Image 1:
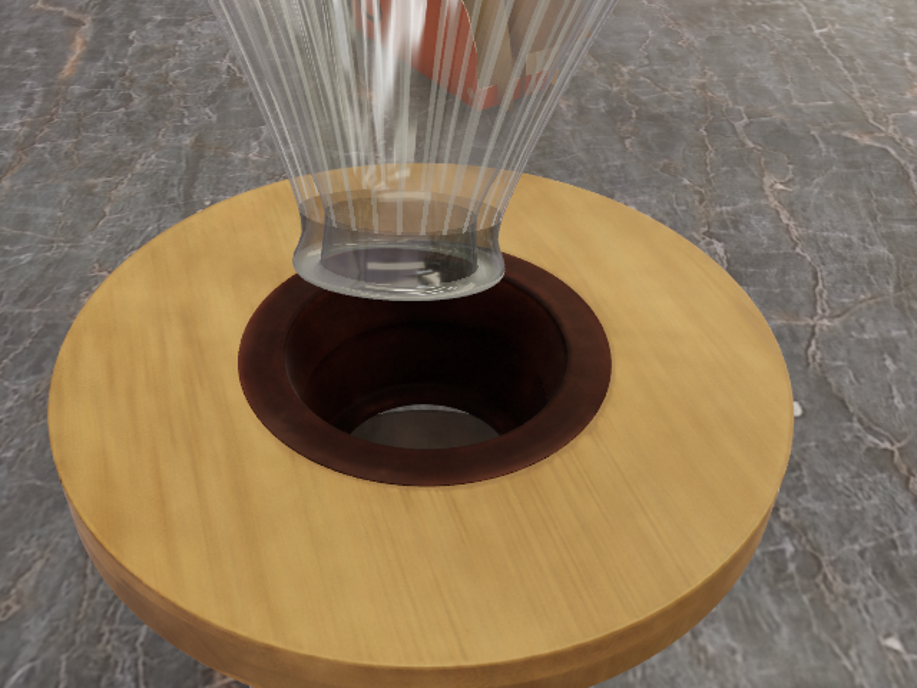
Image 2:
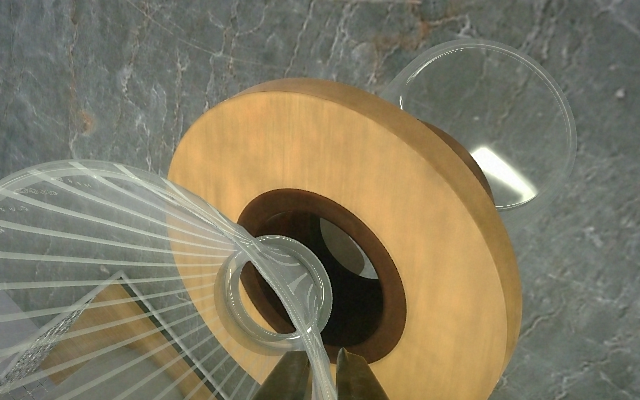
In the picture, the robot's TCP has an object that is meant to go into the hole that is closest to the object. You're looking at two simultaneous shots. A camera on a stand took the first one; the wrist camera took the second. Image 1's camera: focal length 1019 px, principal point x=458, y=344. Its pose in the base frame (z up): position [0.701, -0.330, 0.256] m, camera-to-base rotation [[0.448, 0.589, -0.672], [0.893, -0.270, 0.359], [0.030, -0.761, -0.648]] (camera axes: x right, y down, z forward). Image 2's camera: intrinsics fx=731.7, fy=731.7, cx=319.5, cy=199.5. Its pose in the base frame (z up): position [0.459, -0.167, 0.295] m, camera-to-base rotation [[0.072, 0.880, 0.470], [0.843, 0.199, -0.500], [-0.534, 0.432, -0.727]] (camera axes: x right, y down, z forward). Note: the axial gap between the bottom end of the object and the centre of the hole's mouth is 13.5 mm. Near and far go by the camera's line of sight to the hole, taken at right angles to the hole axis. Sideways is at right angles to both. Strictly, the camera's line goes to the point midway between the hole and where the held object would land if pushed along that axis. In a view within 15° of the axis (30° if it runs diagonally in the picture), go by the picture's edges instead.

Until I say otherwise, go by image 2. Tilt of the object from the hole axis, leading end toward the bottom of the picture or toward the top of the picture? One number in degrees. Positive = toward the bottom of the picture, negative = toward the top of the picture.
4
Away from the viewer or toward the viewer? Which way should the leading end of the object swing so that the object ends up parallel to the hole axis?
Toward
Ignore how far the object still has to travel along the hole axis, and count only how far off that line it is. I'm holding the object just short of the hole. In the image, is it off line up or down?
up
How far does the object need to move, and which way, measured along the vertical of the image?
5 mm toward the bottom
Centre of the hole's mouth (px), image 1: x=425, y=345
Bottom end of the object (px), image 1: x=399, y=271
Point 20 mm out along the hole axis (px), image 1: x=427, y=246
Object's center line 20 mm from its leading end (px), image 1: x=403, y=145
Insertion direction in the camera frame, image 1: [-0.03, 0.76, 0.65]
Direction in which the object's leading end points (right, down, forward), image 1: [-0.05, 0.94, 0.34]
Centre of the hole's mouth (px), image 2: x=314, y=281
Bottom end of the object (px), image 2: x=279, y=290
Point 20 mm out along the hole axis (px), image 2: x=275, y=317
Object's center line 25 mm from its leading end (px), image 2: x=238, y=319
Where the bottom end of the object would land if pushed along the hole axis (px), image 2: x=305, y=267
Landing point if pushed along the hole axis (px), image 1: x=399, y=335
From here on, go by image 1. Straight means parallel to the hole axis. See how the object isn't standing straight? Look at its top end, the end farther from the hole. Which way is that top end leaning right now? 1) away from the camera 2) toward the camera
1
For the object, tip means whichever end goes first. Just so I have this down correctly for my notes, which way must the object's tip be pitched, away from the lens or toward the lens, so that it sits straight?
Away
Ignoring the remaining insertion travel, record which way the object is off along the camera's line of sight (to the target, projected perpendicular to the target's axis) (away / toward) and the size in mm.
Away, 3 mm
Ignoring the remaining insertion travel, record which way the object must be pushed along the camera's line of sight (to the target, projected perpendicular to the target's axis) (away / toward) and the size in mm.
Toward, 3 mm
